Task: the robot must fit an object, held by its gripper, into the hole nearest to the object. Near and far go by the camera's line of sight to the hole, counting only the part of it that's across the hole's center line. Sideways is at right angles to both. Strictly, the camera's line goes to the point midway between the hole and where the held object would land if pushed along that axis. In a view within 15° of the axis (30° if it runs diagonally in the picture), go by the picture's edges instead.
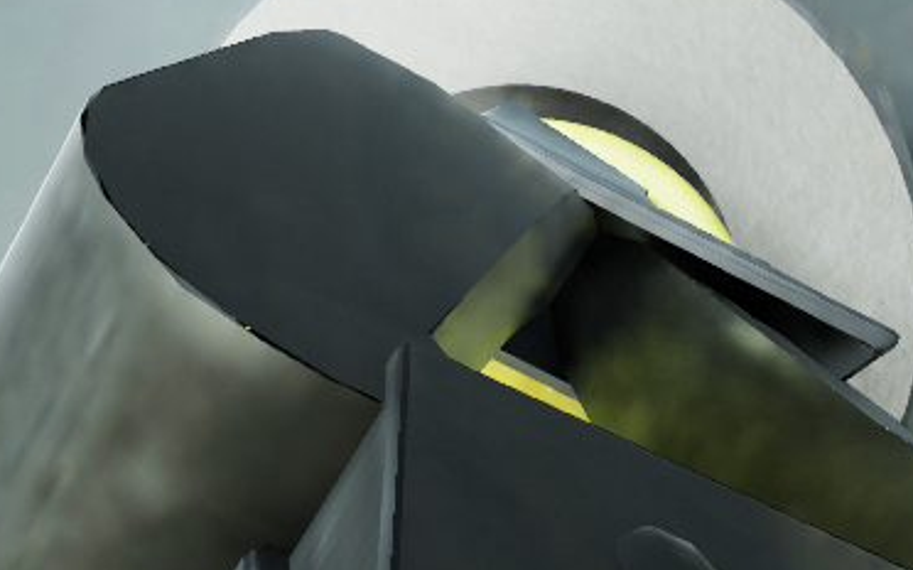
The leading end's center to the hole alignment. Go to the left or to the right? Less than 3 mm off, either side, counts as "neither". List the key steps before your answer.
Leading end at [541, 328], hole at [523, 299]
Gap along the axis ≈ 9.2 mm
Pushed straight in, it lands at [557, 295]
Its miss has a component of 28.6 px to the right
Scale that way ≈ 11.96 px/mm
Offset = 28.6 / 11.96 = 2.4 mm
Final answer: neither

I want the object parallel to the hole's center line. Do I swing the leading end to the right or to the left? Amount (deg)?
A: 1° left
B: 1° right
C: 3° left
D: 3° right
C

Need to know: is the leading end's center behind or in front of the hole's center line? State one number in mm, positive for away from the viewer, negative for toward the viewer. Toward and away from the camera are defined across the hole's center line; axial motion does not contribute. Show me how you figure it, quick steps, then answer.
Leading end at [541, 328], hole at [523, 299]
Gap along the axis ≈ 9.2 mm
Pushed straight in, it lands at [557, 295]
Its miss has a component of 18.8 px toward the viewer
Scale that way ≈ 11.36 px/mm
Offset = 18.8 / 11.36 = 1.7 mm
Final answer: -1.7

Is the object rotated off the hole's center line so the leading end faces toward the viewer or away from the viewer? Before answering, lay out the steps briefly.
If it were straight, the object would be seen about 19° from end-on
It's seen about 24° from end-on
Its rear end leans 24 - 19 = 5° away from the viewer, so its leading end points toward the viewer
Final answer: Toward
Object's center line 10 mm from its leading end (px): [512, 374]
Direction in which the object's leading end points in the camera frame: [0.21, -0.28, 0.94]
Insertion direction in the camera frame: [0.14, -0.23, 0.96]
